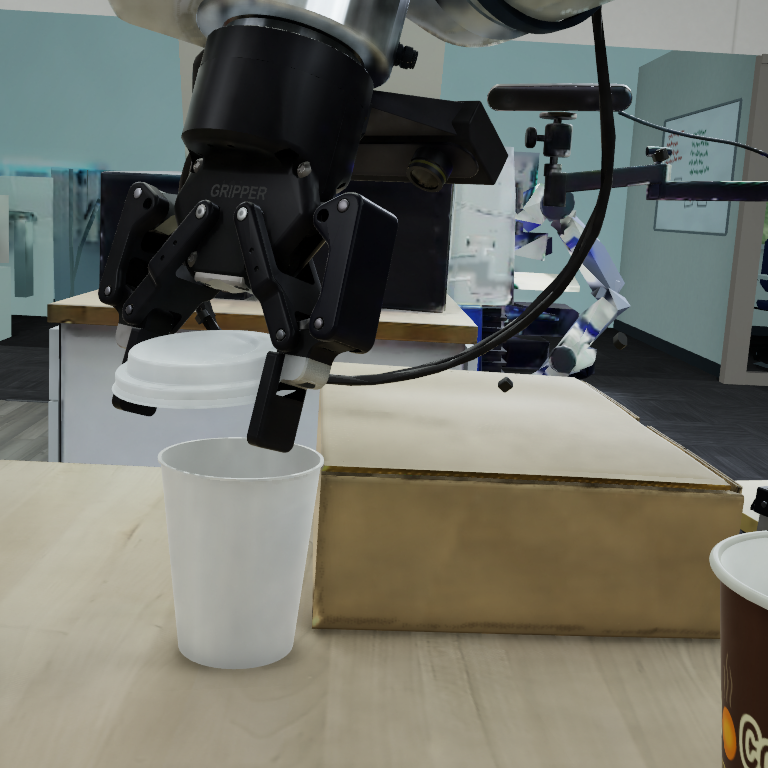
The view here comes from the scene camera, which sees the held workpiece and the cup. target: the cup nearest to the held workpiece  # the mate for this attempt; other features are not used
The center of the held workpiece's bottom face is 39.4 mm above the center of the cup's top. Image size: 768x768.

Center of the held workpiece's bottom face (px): [211, 381]
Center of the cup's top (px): [241, 456]
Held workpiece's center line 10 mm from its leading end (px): [209, 358]
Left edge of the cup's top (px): [157, 455]
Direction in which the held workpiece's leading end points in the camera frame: [0.01, 0.96, 0.26]
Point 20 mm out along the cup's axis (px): [243, 414]
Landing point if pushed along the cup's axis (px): [209, 469]

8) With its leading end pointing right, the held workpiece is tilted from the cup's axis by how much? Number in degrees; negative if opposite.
5

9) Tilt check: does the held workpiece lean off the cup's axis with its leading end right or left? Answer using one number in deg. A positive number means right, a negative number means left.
5

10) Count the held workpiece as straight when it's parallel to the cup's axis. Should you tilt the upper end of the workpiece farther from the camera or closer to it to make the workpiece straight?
farther

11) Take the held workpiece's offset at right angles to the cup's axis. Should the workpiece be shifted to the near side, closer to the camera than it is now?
No
